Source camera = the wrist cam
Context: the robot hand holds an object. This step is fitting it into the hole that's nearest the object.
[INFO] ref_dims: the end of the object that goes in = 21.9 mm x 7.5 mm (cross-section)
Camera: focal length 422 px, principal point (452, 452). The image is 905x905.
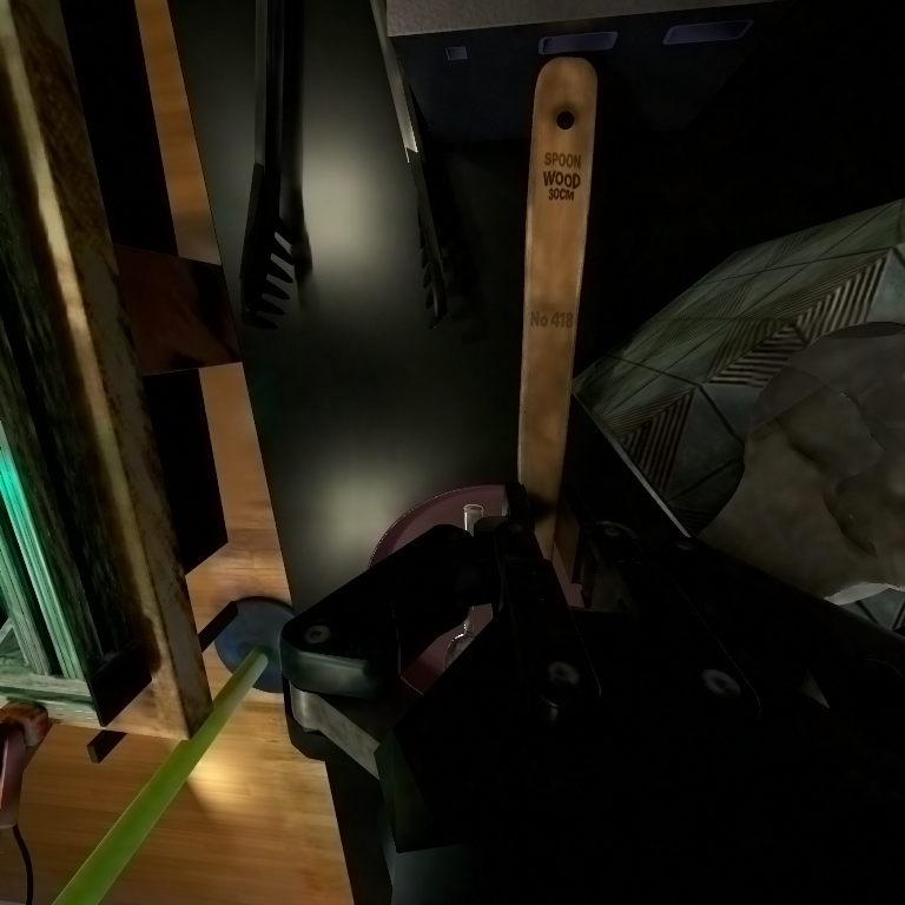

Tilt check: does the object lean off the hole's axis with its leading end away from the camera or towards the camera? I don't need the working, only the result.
away

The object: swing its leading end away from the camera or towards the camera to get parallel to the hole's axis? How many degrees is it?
12° towards

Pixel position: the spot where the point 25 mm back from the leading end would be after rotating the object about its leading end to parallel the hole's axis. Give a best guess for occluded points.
(561, 145)

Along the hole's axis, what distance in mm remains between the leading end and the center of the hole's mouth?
5.4 mm

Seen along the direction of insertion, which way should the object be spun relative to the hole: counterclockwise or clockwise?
It should be spun counterclockwise.

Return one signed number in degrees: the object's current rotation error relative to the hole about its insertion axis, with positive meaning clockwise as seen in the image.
6

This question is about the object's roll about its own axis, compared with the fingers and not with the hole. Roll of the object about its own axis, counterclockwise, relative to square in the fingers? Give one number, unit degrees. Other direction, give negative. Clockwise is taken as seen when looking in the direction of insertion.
0

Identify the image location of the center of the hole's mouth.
(576, 43)

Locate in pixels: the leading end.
(567, 63)

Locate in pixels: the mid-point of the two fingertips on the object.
(535, 506)

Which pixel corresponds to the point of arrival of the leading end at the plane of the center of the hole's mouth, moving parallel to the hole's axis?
(568, 44)
